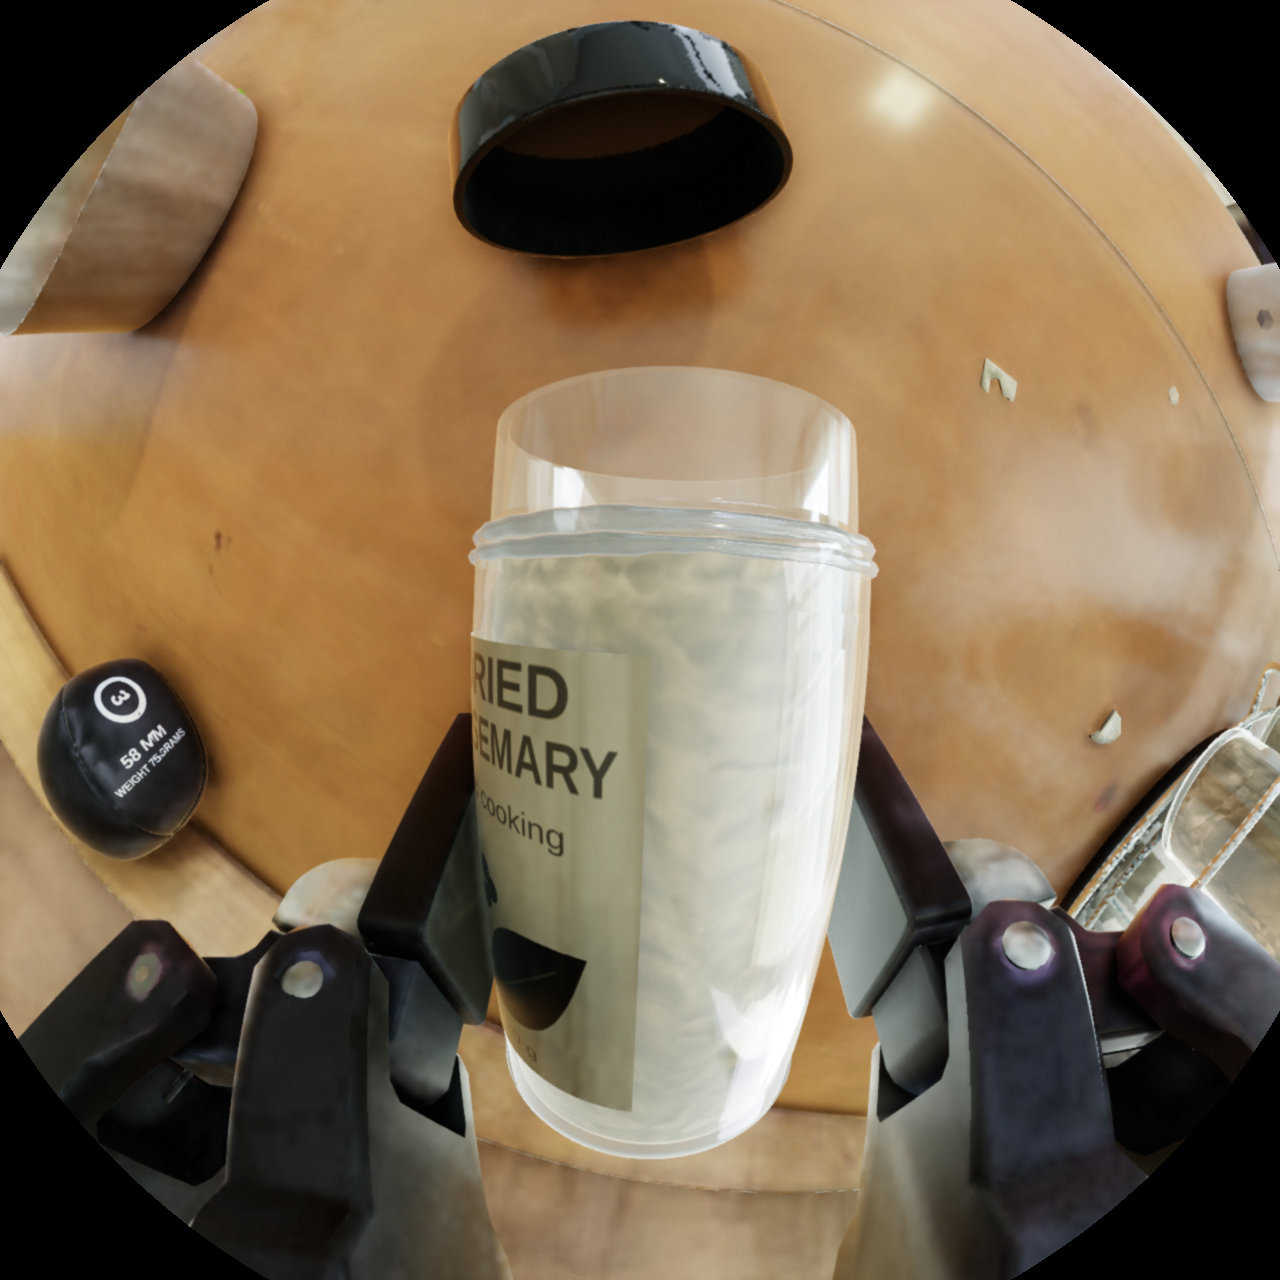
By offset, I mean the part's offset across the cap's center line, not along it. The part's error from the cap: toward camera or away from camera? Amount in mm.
Toward camera, 4.7 mm.

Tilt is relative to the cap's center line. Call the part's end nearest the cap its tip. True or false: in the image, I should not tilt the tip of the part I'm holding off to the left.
False

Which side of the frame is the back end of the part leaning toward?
Left

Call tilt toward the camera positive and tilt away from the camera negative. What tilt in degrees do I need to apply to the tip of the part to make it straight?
+15°

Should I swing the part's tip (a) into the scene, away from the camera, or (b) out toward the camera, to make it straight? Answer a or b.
b
